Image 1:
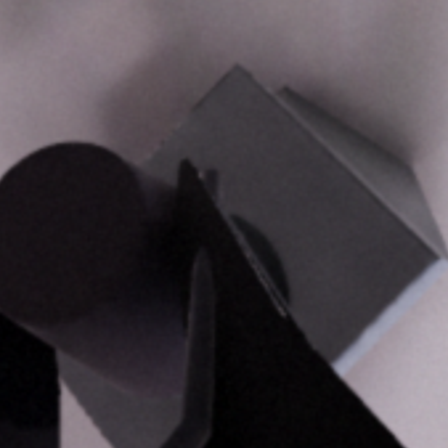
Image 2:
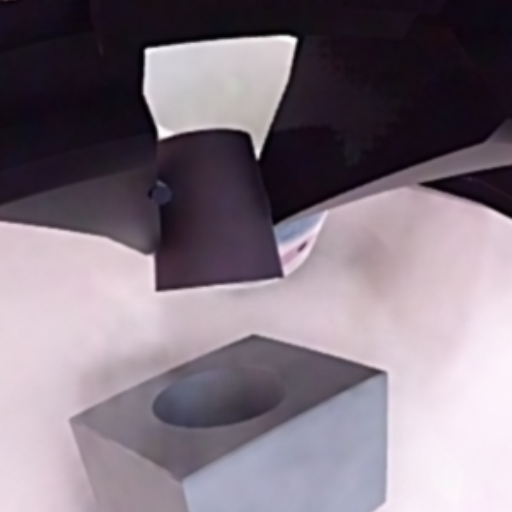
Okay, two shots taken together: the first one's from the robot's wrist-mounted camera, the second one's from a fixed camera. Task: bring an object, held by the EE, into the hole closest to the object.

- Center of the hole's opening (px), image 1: (198, 301)
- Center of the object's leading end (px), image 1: (161, 292)
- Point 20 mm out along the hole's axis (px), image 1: (155, 304)
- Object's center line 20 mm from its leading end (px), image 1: (107, 260)
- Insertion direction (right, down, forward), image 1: [0.32, 0.22, 0.92]
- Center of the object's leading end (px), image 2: (219, 283)
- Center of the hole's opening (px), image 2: (219, 394)
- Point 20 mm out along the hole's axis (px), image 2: (206, 319)
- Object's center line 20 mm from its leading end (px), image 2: (209, 199)
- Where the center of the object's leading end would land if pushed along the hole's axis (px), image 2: (236, 390)
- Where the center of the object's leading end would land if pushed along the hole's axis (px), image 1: (220, 291)
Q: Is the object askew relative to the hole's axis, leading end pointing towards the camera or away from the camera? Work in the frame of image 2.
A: Towards
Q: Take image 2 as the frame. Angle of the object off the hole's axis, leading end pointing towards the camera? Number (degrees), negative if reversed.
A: 12
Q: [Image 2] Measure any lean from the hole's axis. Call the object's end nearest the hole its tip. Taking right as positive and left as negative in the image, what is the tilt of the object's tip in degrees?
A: -3°
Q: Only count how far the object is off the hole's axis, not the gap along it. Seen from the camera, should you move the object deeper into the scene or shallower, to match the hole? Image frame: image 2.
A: Shallower
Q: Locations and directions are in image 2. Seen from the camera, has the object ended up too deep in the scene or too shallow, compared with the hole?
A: Too deep
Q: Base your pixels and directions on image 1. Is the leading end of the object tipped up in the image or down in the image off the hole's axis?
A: Down
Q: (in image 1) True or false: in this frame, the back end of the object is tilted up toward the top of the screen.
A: True
